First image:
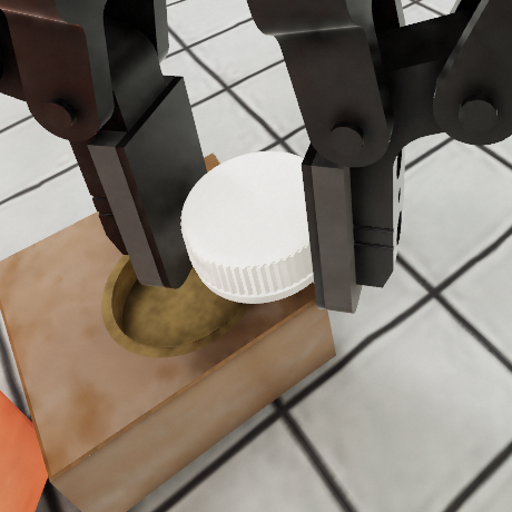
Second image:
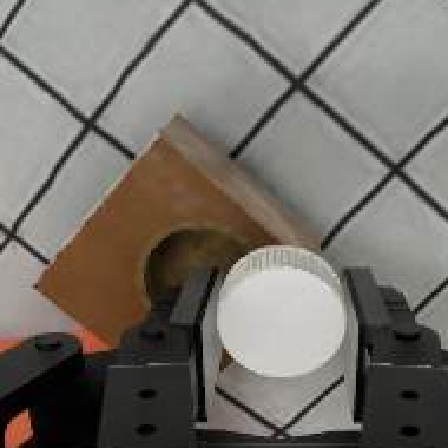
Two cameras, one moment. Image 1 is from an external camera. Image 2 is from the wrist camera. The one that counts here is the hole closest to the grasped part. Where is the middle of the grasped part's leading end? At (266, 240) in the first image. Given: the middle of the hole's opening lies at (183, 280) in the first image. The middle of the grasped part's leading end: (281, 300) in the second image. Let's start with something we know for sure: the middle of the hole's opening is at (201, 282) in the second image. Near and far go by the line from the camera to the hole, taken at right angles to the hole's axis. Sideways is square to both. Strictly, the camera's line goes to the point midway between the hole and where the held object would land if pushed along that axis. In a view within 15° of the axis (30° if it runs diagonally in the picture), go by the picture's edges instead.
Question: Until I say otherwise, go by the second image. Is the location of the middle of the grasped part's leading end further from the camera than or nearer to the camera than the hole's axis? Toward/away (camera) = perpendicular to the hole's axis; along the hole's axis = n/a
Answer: Nearer
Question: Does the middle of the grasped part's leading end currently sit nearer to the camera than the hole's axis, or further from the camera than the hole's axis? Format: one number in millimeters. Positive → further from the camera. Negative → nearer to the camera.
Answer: -5.7
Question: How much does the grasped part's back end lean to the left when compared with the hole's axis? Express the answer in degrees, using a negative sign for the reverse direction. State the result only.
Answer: 0
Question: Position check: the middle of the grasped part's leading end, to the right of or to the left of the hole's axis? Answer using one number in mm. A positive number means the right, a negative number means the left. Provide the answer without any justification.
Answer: 20.5
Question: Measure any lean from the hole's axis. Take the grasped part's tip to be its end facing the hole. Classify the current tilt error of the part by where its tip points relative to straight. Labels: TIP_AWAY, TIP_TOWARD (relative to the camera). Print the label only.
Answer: TIP_AWAY
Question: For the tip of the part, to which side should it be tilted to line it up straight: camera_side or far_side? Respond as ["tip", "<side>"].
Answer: ["tip", "camera_side"]
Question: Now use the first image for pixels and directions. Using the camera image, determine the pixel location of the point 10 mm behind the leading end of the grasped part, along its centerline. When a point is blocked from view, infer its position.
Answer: (258, 207)
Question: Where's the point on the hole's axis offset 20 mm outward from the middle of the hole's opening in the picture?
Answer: (158, 224)
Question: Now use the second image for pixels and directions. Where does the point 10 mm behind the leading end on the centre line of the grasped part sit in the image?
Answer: (281, 320)
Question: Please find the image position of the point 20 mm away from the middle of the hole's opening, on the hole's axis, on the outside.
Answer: (191, 320)
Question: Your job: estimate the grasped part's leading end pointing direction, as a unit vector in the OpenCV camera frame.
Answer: [0.00, -0.36, 0.93]
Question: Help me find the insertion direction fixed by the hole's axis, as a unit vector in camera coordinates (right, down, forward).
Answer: [0.00, -0.39, 0.92]
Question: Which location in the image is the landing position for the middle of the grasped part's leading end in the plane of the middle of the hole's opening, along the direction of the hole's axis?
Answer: (282, 273)
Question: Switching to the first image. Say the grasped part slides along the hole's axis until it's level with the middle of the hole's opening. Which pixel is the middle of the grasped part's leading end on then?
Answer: (277, 281)
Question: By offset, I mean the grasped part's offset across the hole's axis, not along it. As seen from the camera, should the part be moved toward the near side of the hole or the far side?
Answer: far
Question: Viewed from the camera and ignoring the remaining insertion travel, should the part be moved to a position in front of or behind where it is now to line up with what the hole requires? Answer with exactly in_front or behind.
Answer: behind
